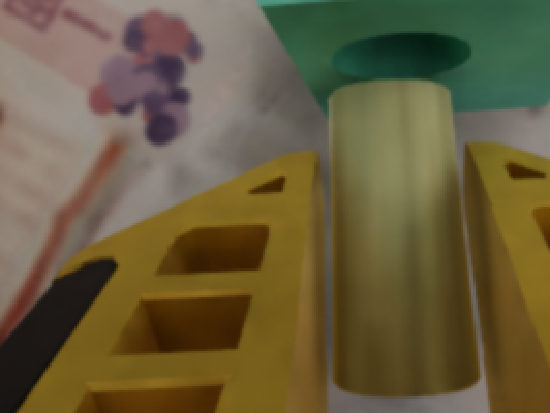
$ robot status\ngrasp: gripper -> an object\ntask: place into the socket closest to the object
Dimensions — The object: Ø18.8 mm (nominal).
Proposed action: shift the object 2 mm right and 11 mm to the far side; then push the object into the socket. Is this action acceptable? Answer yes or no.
No. That move goes the wrong way. Swing the object's tail end 2° to the near side, pivoting on its leading end. Move the object 2 mm right and 11 mm to the near side. Then push it straight in.
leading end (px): (389, 93)
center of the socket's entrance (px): (401, 58)
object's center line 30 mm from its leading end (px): (402, 315)
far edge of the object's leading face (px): (390, 106)
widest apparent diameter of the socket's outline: 142 px
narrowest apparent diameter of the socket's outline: 46 px
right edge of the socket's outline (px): (472, 53)
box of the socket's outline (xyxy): [330, 32, 472, 79]
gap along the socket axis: 2 mm
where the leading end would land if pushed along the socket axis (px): (388, 82)
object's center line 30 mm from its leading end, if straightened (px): (405, 316)
